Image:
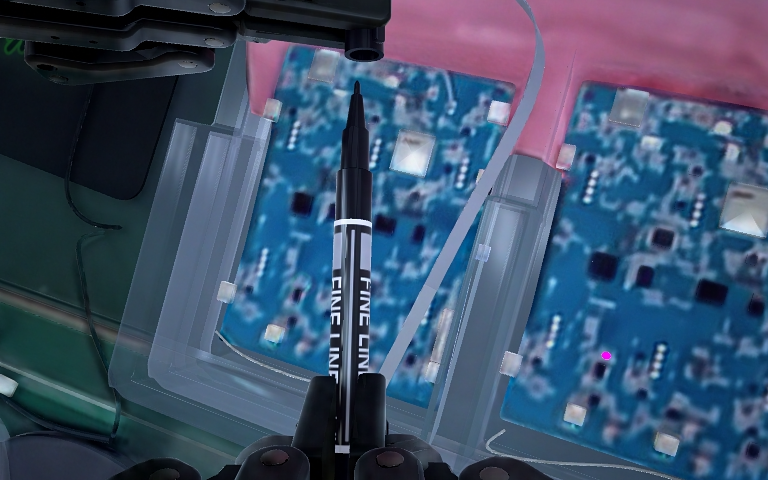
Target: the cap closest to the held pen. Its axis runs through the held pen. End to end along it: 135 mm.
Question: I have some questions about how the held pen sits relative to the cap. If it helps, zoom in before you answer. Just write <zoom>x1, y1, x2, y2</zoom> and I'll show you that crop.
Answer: <zoom>260, 20, 450, 210</zoom>
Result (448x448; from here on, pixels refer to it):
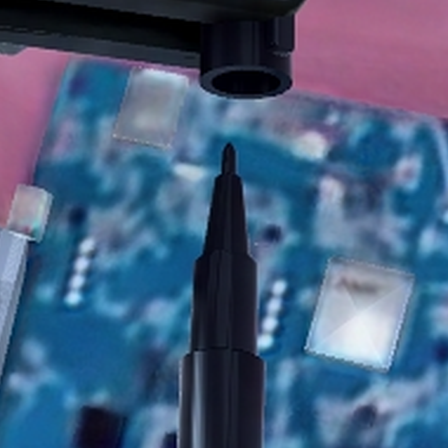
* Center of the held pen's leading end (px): (229, 143)
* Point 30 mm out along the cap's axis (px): (240, 335)
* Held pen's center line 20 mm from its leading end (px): (224, 307)

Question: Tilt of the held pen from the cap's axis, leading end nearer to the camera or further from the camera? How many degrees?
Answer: 6.4 deg further

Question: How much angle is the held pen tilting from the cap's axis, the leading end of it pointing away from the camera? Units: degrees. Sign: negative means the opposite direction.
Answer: 6.4

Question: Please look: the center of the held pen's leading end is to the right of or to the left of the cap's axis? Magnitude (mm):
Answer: 1.7 mm left

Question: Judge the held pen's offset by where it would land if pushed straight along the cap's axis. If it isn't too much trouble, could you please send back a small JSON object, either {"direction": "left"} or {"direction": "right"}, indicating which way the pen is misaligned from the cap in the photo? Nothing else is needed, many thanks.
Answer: {"direction": "left"}
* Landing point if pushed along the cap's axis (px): (230, 81)
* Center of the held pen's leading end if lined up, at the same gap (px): (244, 144)
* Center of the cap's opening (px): (245, 82)
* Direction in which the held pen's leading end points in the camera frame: [0.02, -0.98, 0.19]

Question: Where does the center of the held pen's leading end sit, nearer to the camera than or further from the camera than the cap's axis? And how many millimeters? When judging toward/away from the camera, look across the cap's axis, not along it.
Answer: 0.1 mm nearer
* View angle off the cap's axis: 69.1 deg
